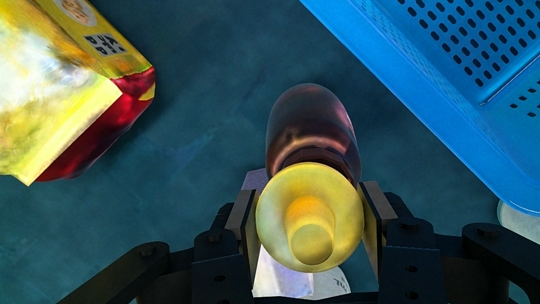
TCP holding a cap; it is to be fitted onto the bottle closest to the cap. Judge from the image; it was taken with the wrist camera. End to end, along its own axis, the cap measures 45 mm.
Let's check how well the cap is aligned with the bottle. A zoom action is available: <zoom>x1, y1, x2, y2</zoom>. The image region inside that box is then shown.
<zoom>170, 54, 420, 304</zoom>
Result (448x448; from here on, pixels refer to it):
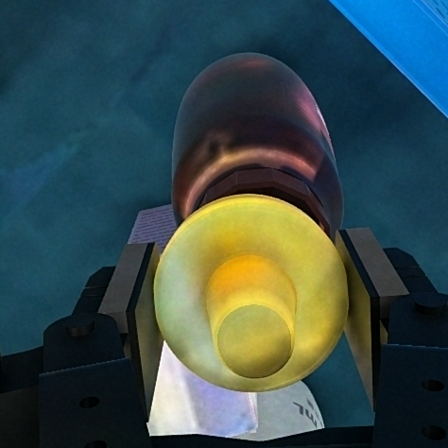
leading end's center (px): (248, 282)
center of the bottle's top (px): (261, 247)
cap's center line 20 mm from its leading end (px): (250, 304)
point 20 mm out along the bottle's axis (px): (264, 284)
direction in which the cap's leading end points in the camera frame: [0.08, -0.06, 1.00]
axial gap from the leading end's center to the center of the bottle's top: 14.8 mm
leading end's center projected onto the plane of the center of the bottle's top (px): (247, 255)

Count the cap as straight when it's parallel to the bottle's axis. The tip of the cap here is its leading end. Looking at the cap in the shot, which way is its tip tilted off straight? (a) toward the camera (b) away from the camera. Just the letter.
b

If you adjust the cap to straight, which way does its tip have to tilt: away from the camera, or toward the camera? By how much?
Toward the camera, 14 degrees

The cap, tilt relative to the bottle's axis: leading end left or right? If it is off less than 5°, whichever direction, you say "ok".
ok

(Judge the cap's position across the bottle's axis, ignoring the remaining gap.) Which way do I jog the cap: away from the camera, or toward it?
toward

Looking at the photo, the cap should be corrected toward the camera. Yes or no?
Yes
